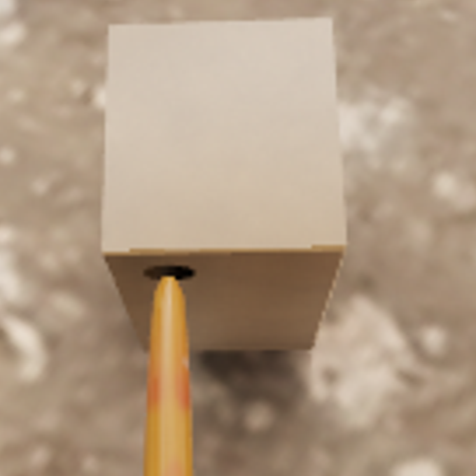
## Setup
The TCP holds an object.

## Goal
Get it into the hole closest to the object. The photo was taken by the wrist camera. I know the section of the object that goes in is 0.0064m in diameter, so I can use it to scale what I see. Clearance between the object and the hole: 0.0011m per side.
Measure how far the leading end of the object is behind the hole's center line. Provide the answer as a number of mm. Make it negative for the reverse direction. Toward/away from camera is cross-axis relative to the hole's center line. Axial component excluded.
-7.9

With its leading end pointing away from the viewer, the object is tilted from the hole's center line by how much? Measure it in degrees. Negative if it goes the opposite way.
0
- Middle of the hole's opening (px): (169, 273)
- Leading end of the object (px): (169, 278)
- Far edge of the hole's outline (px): (169, 280)
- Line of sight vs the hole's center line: 73°
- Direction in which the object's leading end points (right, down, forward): [0.00, -0.93, 0.37]
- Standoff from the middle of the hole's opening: 3.2 mm
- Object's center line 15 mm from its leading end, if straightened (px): (168, 374)
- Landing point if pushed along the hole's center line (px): (169, 258)
